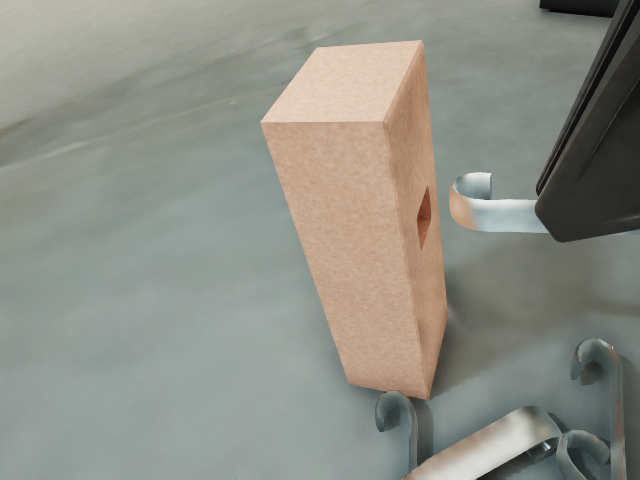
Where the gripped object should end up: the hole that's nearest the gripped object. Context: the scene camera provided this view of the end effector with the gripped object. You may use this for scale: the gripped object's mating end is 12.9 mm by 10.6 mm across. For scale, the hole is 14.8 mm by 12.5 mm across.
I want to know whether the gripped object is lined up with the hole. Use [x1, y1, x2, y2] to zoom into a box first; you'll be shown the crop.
[370, 110, 580, 320]
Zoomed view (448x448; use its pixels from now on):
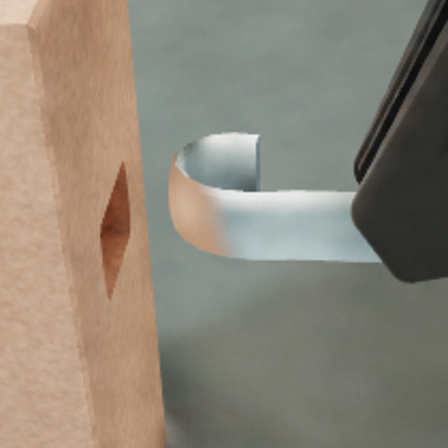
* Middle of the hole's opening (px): (116, 230)
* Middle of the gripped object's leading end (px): (170, 191)
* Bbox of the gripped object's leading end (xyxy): [164, 147, 176, 235]
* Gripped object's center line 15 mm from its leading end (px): (300, 196)
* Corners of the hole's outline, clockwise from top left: (124, 154), (131, 228), (108, 307), (98, 232)
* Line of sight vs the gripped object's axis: 81.3°
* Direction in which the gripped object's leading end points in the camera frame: [-0.92, -0.07, 0.39]
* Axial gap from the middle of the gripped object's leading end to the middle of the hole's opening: 6.2 mm
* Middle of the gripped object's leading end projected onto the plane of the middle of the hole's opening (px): (120, 189)
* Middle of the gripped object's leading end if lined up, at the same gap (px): (166, 233)
